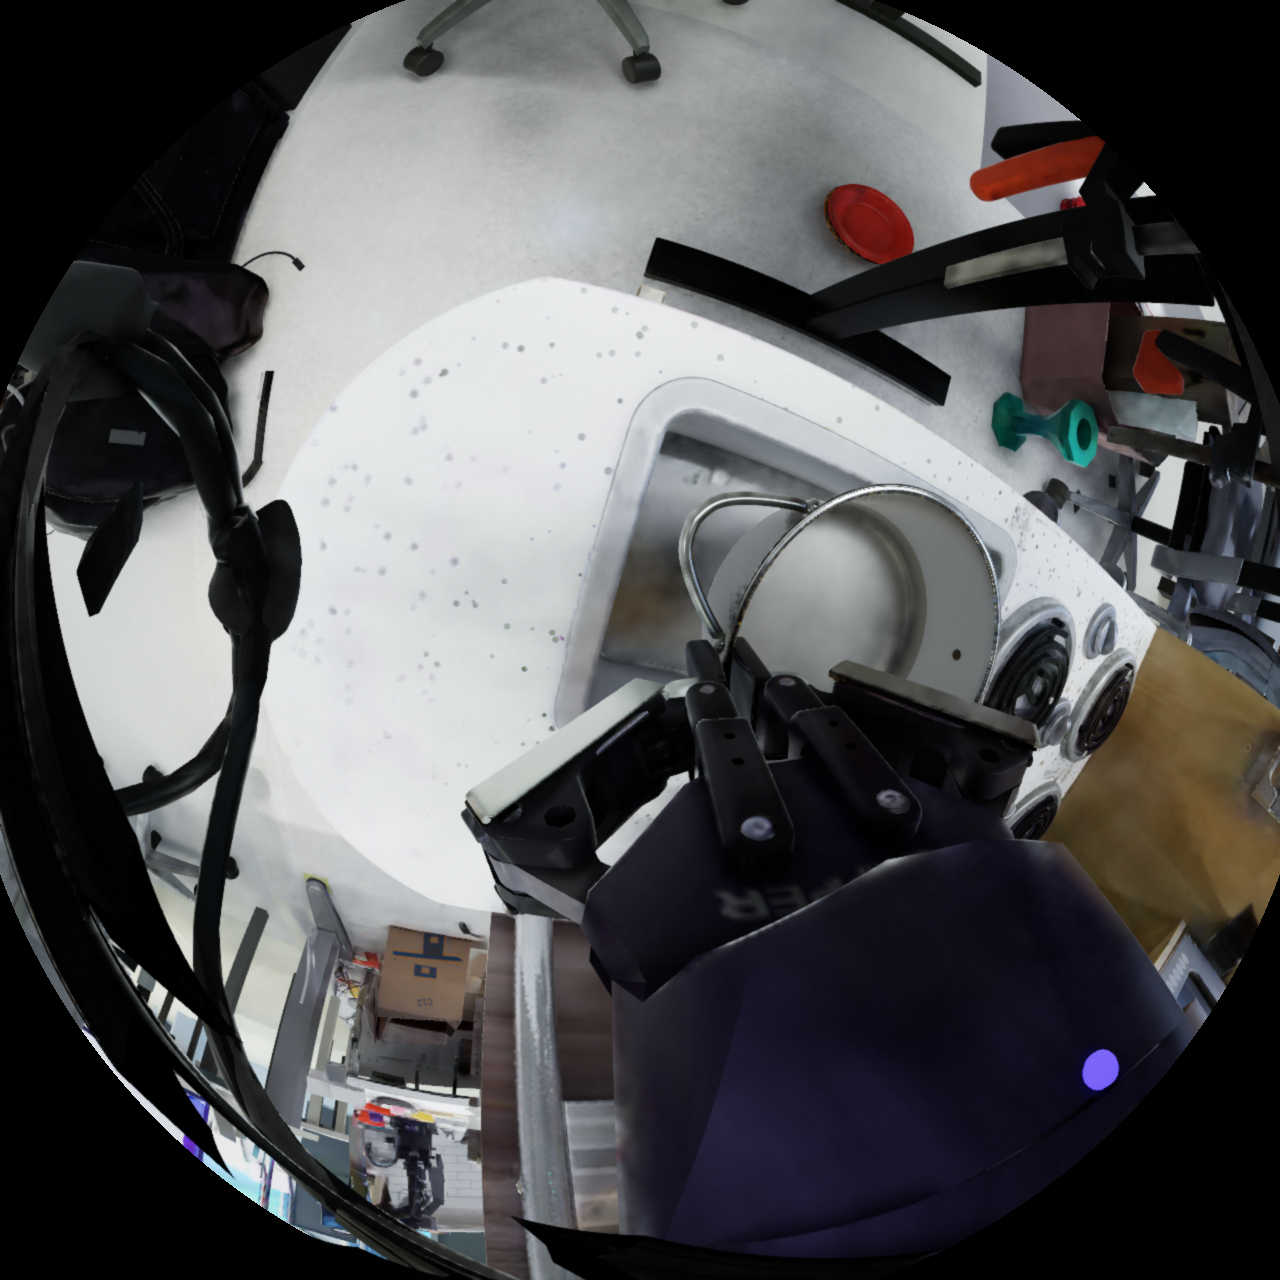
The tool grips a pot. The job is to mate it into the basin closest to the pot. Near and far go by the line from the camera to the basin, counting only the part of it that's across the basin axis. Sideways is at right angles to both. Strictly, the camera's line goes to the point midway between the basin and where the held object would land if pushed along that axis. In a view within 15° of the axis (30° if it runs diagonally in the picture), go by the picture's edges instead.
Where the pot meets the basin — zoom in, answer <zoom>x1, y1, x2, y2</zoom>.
<zoom>190, 10, 970, 790</zoom>
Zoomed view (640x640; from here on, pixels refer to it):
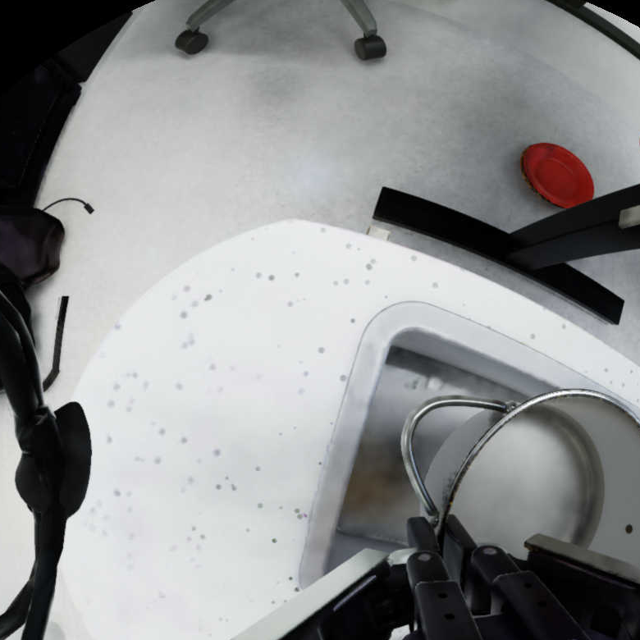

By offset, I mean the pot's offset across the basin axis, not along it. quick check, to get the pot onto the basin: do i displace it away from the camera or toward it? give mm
away from the camera, 20 mm

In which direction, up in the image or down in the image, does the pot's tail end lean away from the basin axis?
Up

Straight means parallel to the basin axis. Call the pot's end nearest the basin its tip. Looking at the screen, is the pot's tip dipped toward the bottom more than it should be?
Yes

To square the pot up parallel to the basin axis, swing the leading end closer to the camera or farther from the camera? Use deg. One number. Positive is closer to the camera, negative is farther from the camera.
5.8

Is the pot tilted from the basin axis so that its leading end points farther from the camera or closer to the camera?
Farther
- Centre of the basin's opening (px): (525, 514)
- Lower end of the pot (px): (512, 502)
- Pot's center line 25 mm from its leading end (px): (533, 514)
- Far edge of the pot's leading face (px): (561, 546)
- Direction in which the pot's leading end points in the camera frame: [-0.12, -0.29, 0.95]
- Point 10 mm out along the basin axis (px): (533, 521)
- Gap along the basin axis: 8 mm
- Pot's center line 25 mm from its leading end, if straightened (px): (532, 521)
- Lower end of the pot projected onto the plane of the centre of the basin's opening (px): (506, 497)
